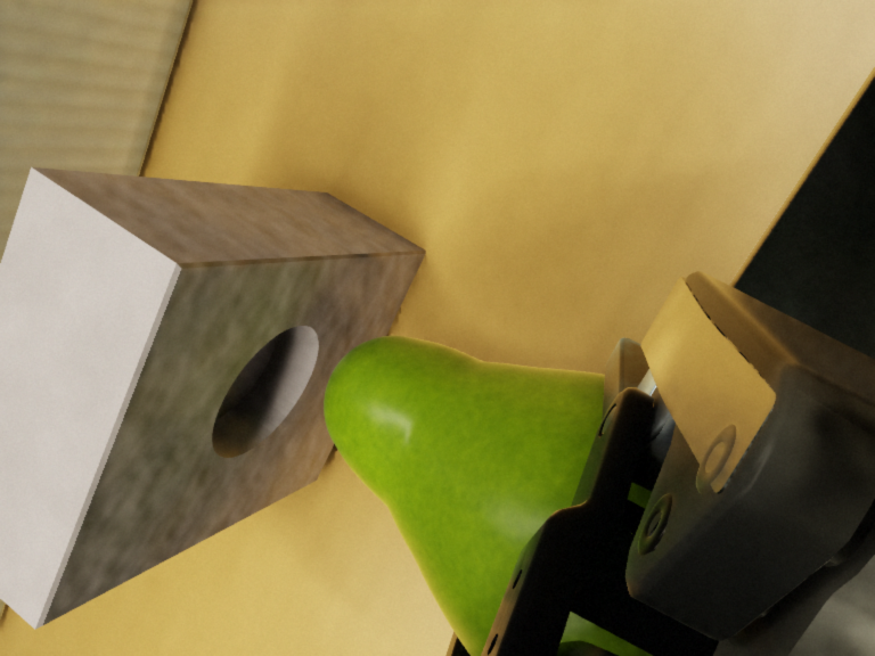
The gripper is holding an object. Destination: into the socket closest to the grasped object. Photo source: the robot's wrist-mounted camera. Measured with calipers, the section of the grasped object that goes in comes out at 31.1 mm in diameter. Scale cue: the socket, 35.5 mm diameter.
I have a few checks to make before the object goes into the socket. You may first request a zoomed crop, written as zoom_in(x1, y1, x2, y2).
zoom_in(130, 136, 650, 656)
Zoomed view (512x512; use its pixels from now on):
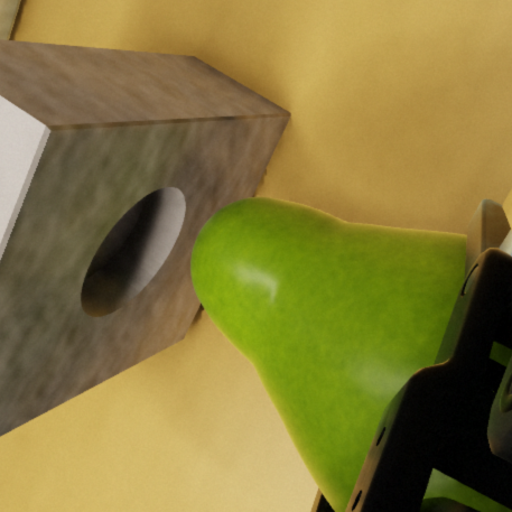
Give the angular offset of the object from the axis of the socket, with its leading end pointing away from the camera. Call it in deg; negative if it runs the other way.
+1
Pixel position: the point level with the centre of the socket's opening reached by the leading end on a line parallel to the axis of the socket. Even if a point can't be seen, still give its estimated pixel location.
(167, 203)
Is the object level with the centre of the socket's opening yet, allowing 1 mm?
no
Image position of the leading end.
(208, 230)
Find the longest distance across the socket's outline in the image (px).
155 px
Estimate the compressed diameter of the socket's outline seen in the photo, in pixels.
62 px
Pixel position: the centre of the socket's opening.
(136, 252)
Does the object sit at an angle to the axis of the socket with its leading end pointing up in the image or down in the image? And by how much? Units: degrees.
up, 1°
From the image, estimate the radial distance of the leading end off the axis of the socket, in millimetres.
13.7 mm
